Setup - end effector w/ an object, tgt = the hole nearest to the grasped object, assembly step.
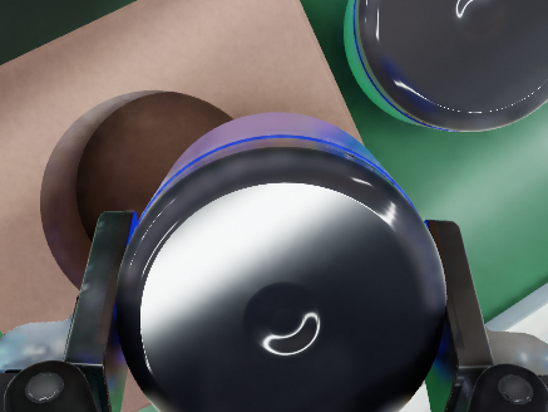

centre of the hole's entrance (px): (159, 209)
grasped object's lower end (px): (278, 236)
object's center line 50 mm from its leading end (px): (284, 313)
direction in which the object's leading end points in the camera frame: [-0.08, -0.26, 0.96]
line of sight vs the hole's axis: 13°
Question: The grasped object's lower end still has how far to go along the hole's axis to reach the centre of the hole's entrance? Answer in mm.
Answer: Unclear from nearly end-on: roughly 4 to 24 mm. A side view would help.
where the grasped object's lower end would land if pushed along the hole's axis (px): (279, 225)
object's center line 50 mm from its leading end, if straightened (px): (273, 288)
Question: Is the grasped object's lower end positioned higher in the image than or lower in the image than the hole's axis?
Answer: lower
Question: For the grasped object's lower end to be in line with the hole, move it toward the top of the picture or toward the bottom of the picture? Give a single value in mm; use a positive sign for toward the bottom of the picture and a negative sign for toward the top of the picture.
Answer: -4
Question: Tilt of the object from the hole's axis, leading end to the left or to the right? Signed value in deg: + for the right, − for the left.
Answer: -2
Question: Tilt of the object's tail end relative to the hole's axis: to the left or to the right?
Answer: right
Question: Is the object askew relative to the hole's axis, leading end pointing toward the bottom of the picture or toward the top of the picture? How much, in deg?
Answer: up, 5°
